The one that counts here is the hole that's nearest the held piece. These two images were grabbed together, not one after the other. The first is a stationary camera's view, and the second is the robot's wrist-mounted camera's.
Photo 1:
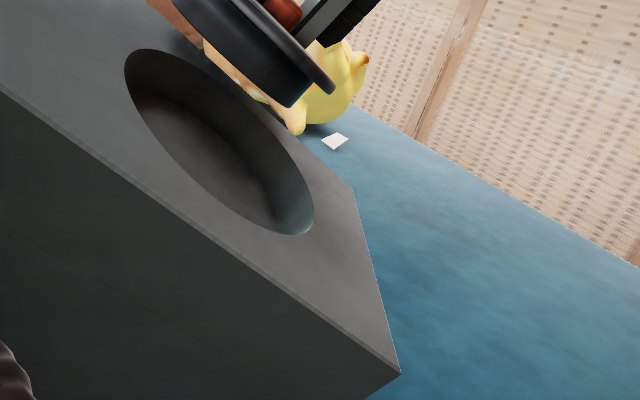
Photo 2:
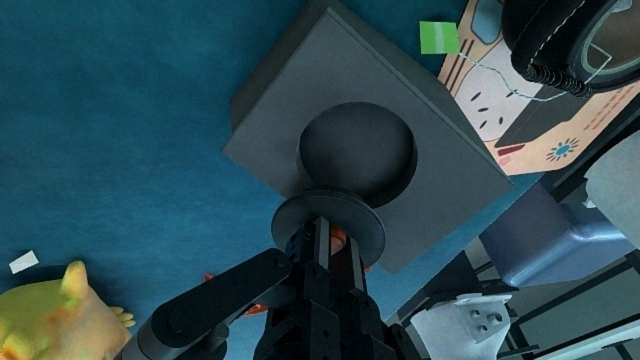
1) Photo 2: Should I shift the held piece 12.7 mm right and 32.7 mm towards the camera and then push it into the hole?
Not yet. Swing the held piece's rear end 5° right and 8° towards the camera, pivoting on its leading end. Then make that move, and slide it straight in.
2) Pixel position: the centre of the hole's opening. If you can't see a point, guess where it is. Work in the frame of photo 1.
x=231, y=139
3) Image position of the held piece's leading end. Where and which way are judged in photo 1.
x=233, y=55
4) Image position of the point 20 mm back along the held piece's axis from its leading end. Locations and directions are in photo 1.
x=275, y=7
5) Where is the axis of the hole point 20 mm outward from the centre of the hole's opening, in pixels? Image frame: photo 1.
x=281, y=89
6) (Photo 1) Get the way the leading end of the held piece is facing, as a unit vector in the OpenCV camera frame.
[-0.69, 0.70, 0.18]
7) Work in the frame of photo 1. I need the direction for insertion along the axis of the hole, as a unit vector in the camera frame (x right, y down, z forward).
[-0.72, 0.62, 0.31]
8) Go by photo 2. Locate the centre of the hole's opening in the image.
x=355, y=161
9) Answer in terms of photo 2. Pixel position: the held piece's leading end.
x=330, y=218
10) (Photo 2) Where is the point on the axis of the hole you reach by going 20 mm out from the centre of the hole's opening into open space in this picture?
x=356, y=178
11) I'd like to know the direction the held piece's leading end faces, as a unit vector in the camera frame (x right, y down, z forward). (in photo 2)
[0.17, -0.59, 0.79]
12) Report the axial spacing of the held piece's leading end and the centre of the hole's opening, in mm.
9.5 mm
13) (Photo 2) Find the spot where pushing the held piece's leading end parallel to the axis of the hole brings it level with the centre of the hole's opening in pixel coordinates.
x=331, y=209
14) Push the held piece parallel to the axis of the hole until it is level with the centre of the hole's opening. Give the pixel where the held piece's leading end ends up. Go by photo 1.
x=214, y=76
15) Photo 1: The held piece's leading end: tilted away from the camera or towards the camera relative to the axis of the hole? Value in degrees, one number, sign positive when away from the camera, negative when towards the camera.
-9
